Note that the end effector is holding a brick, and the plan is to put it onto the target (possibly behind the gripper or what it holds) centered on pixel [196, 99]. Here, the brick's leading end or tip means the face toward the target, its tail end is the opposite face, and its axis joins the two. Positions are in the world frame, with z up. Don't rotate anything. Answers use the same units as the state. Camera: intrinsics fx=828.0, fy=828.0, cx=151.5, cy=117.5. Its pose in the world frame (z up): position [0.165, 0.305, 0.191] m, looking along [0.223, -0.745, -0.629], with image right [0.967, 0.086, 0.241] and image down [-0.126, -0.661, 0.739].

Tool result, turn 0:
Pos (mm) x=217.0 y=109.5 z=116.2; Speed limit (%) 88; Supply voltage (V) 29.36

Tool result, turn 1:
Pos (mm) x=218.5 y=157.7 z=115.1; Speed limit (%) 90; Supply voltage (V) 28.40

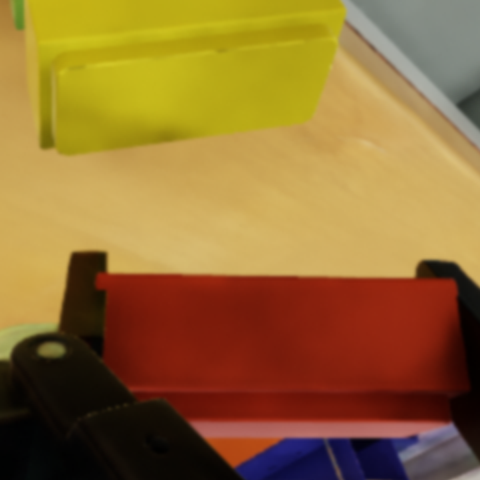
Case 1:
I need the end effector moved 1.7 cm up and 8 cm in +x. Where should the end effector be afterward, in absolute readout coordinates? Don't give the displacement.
x=298.5 y=157.7 z=132.1

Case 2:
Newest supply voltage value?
28.40 V
